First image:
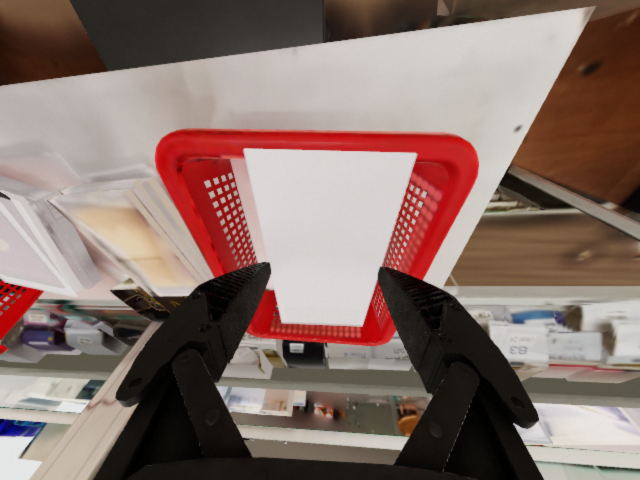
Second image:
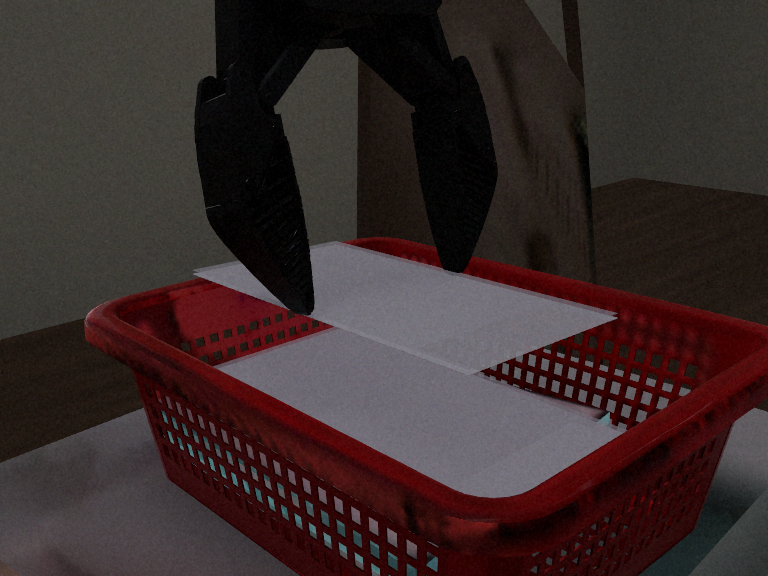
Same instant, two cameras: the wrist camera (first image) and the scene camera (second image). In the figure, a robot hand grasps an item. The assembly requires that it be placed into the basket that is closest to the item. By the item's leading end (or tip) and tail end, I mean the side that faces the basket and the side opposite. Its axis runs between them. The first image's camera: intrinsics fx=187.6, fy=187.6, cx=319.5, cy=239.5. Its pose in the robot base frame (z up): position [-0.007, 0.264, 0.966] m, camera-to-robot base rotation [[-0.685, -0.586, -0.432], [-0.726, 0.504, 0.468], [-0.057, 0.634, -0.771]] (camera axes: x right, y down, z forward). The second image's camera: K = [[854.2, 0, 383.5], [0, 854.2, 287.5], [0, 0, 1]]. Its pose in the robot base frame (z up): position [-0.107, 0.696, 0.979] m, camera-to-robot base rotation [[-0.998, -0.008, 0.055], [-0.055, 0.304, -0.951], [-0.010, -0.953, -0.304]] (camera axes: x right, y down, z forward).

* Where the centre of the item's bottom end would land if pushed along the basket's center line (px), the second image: [386, 303]
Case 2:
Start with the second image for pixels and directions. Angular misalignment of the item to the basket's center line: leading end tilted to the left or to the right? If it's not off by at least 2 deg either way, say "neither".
neither
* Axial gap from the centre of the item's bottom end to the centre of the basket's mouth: 4 mm
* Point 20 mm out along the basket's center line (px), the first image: [310, 303]
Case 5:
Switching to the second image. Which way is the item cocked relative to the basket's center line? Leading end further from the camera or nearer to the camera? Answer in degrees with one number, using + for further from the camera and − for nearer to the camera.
-2
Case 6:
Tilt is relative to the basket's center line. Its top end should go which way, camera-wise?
Toward the camera.
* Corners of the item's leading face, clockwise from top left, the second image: [192, 274], [335, 244], [618, 318], [468, 375]
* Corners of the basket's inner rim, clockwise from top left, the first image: [162, 155], [463, 161], [378, 341], [252, 333]
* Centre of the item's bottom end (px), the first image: [324, 268]
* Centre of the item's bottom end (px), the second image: [385, 294]
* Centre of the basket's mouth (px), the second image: [413, 325]
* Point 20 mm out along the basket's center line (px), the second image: [414, 278]
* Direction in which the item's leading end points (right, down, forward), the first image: [0.03, -0.62, 0.78]
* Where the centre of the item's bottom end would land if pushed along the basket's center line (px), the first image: [324, 264]
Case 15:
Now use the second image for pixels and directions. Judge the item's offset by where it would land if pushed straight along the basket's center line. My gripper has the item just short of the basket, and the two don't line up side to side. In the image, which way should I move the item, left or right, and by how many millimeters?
Right, 12 mm
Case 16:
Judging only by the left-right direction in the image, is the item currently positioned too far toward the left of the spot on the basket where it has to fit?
Yes
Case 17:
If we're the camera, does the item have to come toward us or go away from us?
toward us
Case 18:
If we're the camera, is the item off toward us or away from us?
away from us
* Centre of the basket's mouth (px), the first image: [312, 284]
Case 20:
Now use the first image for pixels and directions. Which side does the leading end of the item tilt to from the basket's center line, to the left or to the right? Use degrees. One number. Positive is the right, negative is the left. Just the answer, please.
-1
